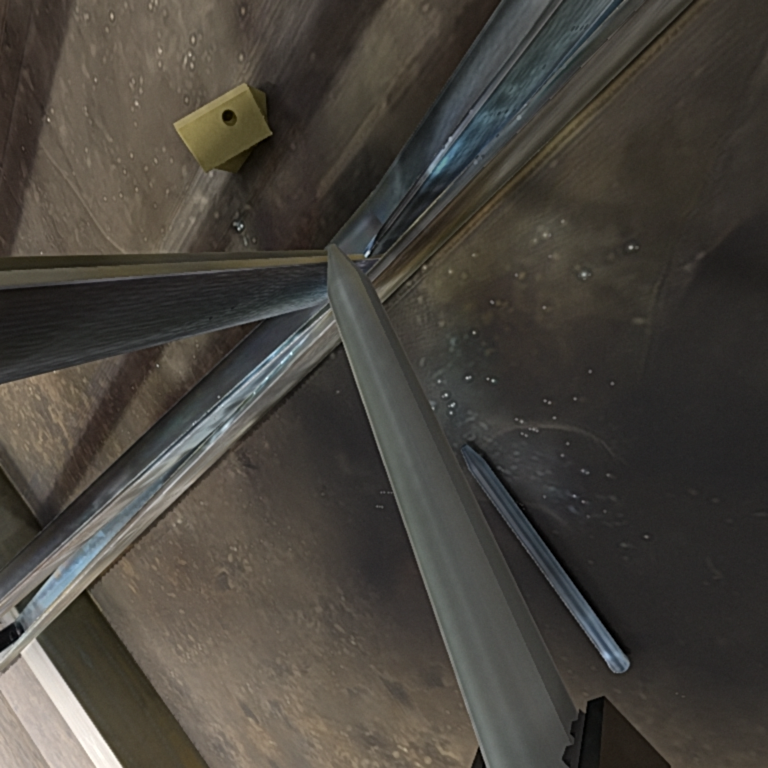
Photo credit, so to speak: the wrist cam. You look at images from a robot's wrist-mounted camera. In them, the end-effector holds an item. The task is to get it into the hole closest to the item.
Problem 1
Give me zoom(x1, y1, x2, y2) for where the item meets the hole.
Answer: zoom(160, 70, 470, 380)
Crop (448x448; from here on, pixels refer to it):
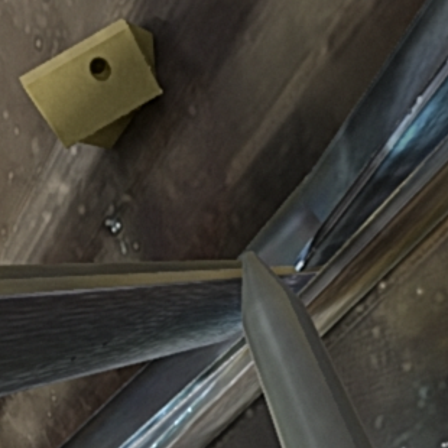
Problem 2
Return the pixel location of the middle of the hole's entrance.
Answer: [100, 69]
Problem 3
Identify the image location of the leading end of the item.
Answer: [249, 256]
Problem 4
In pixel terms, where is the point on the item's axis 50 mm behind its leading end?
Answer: [289, 356]
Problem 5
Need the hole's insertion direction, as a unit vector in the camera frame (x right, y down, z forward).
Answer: [-0.44, -0.66, 0.61]
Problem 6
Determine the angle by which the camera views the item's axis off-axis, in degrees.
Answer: 31°
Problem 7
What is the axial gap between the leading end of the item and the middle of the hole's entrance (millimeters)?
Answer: 221.2 mm
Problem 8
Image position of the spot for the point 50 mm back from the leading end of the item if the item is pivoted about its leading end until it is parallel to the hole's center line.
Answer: [320, 345]
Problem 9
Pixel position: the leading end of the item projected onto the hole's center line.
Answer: [247, 255]
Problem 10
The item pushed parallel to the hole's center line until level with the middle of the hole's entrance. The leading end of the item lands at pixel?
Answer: [101, 69]
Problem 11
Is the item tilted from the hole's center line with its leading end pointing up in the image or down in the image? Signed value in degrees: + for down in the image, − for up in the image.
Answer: -1
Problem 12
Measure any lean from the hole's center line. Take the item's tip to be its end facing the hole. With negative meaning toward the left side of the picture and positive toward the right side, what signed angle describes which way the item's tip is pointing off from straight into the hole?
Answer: +9°
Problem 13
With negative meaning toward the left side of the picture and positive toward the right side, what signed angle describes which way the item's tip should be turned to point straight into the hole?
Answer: -9°
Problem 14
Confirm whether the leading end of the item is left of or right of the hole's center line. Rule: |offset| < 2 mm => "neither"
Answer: neither
